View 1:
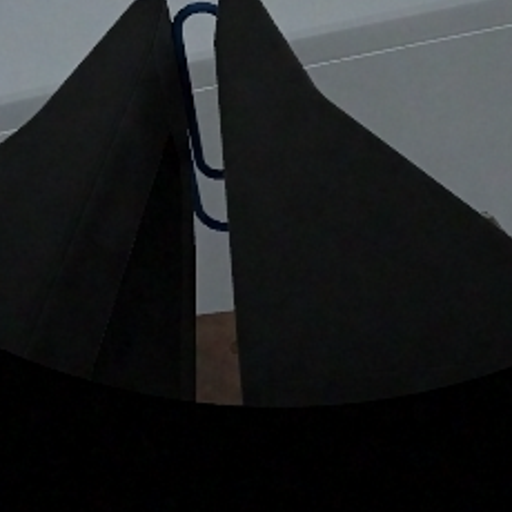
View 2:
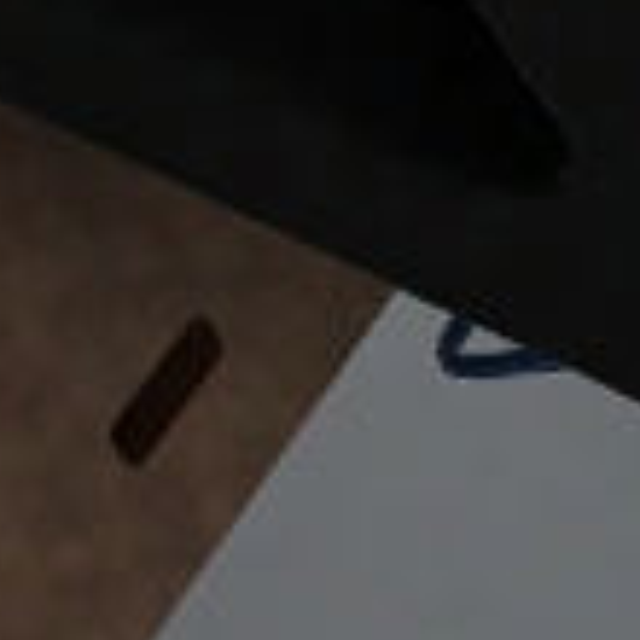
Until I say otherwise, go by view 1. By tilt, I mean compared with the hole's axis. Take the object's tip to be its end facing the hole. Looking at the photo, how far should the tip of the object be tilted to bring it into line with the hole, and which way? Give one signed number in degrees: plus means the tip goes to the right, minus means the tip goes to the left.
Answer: 6°

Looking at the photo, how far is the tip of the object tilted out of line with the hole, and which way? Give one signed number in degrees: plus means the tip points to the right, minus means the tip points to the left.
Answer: -6°
